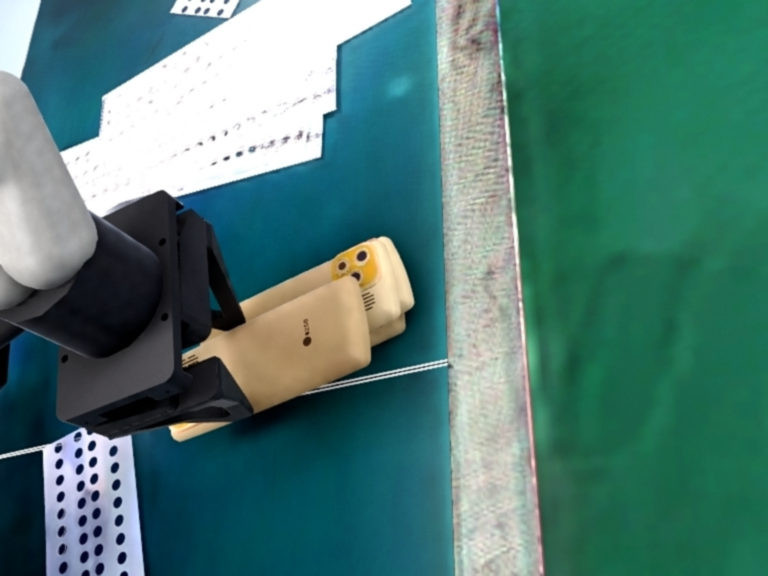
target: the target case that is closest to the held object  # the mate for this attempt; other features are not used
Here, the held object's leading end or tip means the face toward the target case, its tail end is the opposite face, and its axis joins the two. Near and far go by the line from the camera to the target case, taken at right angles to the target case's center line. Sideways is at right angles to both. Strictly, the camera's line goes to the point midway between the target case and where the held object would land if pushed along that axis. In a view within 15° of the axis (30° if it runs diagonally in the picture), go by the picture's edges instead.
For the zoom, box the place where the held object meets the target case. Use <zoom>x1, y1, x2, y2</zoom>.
<zoom>50, 106, 520, 576</zoom>
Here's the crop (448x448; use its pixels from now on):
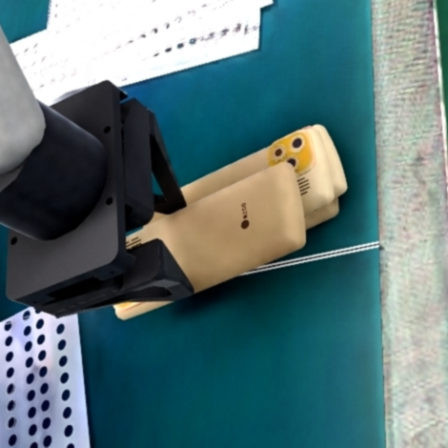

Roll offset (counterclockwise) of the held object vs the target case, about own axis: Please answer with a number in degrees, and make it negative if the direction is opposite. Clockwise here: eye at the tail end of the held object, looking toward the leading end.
-1.8

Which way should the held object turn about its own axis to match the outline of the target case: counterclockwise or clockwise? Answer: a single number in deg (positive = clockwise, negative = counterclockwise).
-1.8

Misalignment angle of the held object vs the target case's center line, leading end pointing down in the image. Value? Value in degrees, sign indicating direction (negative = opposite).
-1.4

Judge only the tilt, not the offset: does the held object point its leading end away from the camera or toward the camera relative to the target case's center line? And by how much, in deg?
Toward, 1.0 degrees

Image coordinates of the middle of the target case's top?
(226, 200)

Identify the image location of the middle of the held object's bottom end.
(204, 244)

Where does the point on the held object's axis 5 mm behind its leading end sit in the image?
(199, 241)

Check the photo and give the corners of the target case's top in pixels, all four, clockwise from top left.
(141, 207), (308, 124), (324, 191), (146, 273)

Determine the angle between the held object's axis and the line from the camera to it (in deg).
43.3 degrees

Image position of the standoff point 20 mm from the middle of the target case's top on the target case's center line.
(206, 188)

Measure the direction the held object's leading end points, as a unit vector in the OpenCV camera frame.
[0.51, 0.37, 0.78]

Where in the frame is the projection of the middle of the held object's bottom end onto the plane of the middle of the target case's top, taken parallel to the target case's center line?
(212, 248)

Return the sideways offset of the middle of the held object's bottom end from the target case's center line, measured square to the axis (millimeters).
30.9 mm
